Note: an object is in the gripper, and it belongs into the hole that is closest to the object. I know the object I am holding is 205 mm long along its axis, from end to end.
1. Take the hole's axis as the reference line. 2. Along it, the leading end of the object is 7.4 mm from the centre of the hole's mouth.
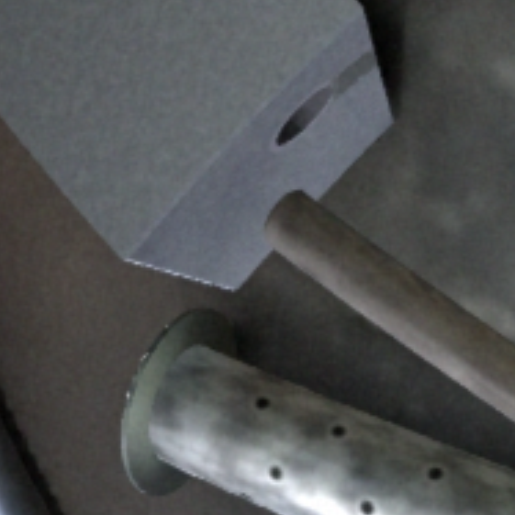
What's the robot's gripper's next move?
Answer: Swing the object's tail end 9 deg down in the image and 5 deg farther from the camera, pivoting on its leading end. Shift the object 10.0 mm up in the image and 5.3 mm farther from the camera. Then push it straight in.
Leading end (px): (278, 212)
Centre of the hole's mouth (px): (304, 115)
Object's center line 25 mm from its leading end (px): (450, 333)
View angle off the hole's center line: 74 deg
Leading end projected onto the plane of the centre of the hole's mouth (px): (237, 169)
